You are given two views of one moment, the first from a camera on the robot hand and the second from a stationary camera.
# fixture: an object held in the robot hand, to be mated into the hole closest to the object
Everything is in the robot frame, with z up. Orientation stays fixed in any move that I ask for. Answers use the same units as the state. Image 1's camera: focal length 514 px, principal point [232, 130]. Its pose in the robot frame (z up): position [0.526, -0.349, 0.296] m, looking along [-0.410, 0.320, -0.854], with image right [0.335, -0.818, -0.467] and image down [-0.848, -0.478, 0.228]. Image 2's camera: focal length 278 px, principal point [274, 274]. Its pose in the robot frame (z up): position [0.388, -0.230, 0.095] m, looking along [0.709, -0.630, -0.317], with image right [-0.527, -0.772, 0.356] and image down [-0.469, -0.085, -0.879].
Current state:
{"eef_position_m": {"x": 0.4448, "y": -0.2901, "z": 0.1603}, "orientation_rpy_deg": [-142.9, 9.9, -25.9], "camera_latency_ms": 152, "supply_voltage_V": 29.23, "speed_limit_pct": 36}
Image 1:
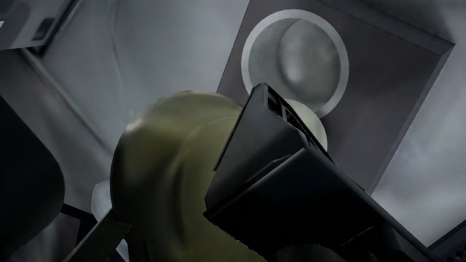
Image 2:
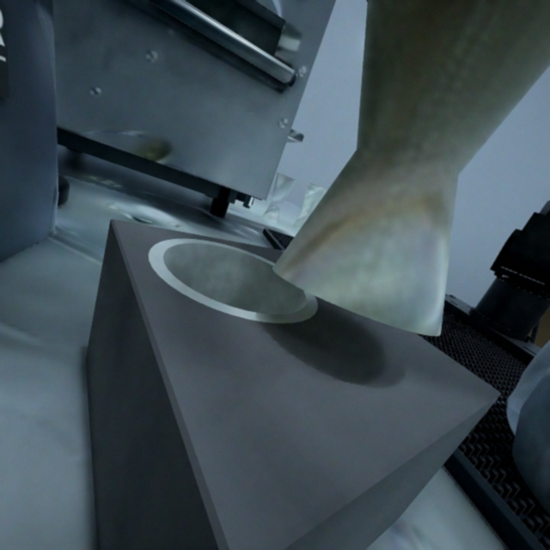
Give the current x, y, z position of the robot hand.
{"x": 0.4448, "y": -0.2901, "z": 0.1603}
